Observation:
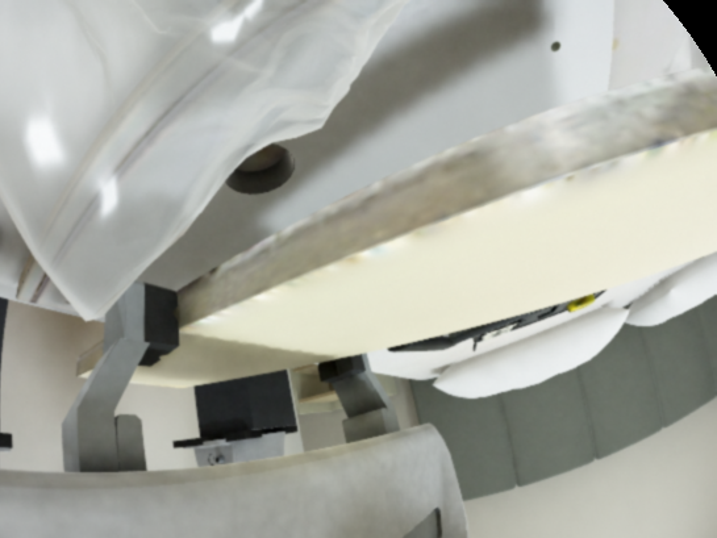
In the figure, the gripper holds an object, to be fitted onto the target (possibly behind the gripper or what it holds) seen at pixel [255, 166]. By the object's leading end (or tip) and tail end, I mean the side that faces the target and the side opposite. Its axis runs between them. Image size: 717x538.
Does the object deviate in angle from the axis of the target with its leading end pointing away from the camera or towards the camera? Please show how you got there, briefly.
Leading end at [322, 298]
10 mm back along its center line: [325, 330]
If it were straight, that would be at [329, 329]
The difference has a component of 0.4 px away from the camera
At about 0.99 px/mm, that's 0.4 / 0.99 = 0.4 mm
Its tail end leans asin(0.4 / 10) = 2° that way, so its leading end points towards the camera
Final answer: towards
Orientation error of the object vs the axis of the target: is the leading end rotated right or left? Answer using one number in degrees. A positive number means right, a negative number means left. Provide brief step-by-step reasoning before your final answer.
Leading end at [322, 298]
10 mm back along its center line: [325, 330]
If it were straight, that would be at [329, 329]
The difference has a component of 3.9 px left
At about 3.33 px/mm, that's 3.9 / 3.33 = 1.2 mm
Its tail end leans asin(1.2 / 10) = 7° that way, so its leading end points right
Final answer: +7
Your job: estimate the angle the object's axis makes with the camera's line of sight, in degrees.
70
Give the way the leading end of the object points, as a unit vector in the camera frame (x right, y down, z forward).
[-0.06, -0.95, 0.30]
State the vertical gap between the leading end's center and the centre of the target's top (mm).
62.6
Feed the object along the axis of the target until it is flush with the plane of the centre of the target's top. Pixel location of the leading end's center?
[289, 159]
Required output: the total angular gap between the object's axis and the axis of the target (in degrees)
7
